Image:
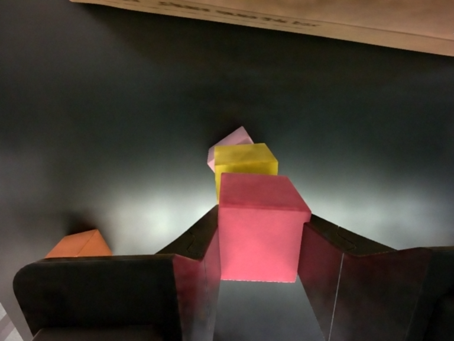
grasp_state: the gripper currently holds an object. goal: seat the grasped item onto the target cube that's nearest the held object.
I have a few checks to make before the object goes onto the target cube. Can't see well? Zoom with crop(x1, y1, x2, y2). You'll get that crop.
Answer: crop(160, 120, 320, 280)
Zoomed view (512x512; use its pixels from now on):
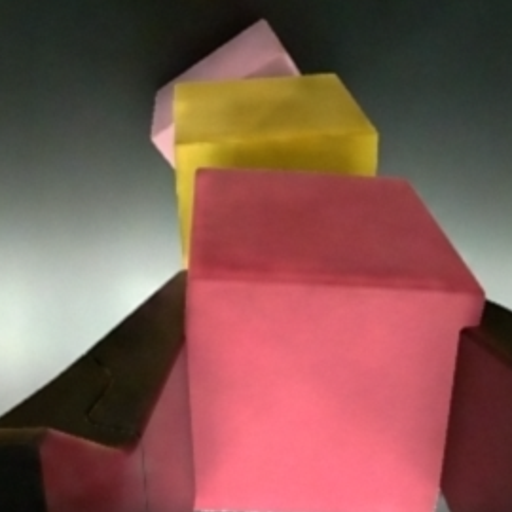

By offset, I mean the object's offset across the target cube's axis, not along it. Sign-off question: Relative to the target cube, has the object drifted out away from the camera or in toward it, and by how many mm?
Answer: Out away from the camera, 4.5 mm

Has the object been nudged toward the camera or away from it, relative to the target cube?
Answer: Away from it

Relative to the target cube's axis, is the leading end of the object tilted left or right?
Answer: Right

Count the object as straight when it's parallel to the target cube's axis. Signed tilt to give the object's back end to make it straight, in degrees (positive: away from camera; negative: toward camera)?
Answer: +2.8°

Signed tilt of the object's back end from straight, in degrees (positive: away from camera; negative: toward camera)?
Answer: -2.8°

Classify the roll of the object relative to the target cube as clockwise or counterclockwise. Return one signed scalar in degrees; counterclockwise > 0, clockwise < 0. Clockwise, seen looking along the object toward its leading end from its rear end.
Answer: -6.7

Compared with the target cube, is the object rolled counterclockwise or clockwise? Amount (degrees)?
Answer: 6.7° clockwise

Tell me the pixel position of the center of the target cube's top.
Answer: [277, 227]

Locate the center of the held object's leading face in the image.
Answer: [289, 267]

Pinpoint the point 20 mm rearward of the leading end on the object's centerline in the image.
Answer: [304, 337]

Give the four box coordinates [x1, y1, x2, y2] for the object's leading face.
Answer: [181, 162, 409, 359]

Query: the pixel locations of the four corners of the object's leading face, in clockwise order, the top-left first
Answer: [193, 162], [409, 176], [375, 359], [181, 348]

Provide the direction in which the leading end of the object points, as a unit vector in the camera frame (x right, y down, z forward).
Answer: [0.00, -0.36, 0.93]

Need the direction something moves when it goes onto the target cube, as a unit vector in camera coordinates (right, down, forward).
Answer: [-0.05, -0.40, 0.92]

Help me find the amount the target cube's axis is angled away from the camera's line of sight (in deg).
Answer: 30.2

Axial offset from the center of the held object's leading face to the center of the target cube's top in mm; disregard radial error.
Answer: 6.3 mm

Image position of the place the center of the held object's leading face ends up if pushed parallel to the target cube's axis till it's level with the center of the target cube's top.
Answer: [284, 248]
